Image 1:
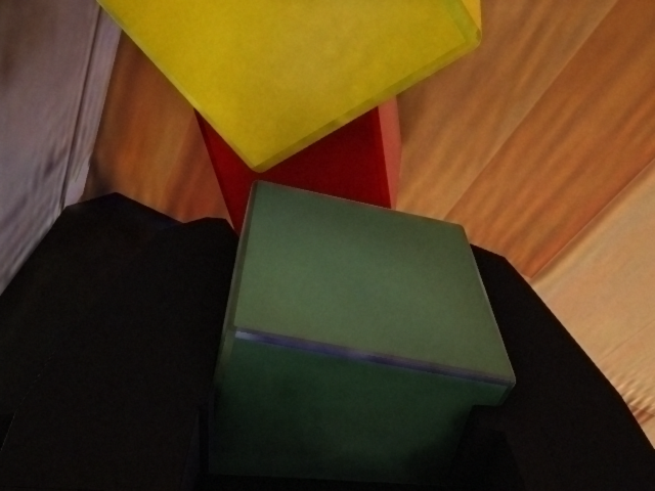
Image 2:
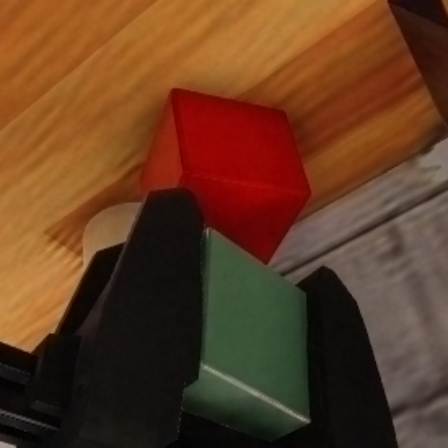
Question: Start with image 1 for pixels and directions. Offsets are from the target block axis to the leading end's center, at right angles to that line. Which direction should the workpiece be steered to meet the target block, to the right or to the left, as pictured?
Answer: It should be steered to the left.
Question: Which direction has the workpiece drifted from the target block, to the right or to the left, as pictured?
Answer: It has drifted to the right.
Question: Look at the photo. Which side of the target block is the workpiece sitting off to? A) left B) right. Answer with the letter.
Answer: B
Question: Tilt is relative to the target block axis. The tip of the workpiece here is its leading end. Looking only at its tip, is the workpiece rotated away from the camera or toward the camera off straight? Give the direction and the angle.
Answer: Away from the camera, 7°
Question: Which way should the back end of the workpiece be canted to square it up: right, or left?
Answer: It should be canted left.
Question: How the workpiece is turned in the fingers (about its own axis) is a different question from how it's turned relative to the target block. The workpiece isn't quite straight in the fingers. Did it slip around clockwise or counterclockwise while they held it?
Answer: It slipped around clockwise, 9 degrees.
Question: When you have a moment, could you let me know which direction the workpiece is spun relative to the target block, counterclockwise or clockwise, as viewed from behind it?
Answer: Clockwise
